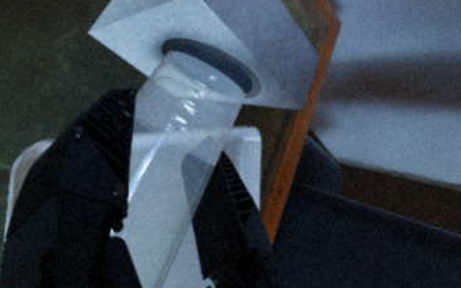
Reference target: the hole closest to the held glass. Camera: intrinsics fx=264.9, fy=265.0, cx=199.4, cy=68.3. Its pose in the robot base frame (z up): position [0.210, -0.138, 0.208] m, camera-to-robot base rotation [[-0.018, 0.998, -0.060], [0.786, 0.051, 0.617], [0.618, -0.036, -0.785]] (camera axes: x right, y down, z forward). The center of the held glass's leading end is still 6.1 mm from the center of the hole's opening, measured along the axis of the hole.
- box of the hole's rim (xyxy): [168, 44, 252, 94]
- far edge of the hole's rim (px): [202, 84]
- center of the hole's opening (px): [209, 71]
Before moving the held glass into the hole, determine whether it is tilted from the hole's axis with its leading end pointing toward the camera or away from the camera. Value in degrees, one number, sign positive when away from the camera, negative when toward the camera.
-9
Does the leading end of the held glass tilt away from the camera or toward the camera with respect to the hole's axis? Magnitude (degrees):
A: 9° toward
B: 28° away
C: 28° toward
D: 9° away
A
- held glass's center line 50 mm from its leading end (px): [158, 156]
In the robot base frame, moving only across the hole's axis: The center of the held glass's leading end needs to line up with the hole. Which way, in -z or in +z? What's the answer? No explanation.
-z
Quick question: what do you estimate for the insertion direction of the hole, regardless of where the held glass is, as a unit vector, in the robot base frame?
[-0.86, 0.51, 0.00]
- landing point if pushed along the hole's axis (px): [211, 65]
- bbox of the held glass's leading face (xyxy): [168, 49, 246, 97]
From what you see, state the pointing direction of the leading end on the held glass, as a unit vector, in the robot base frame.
[-0.86, 0.49, 0.17]
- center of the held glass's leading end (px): [206, 74]
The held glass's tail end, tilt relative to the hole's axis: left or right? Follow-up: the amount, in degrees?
left, 4°
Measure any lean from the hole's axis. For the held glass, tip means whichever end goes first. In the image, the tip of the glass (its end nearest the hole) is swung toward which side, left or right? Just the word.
right
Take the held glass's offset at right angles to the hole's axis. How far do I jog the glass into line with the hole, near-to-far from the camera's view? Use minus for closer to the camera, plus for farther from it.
+9.7 mm
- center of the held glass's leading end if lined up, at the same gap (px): [205, 80]
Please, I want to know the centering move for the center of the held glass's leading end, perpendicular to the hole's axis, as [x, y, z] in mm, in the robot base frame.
[3.1, 5.2, -7.6]
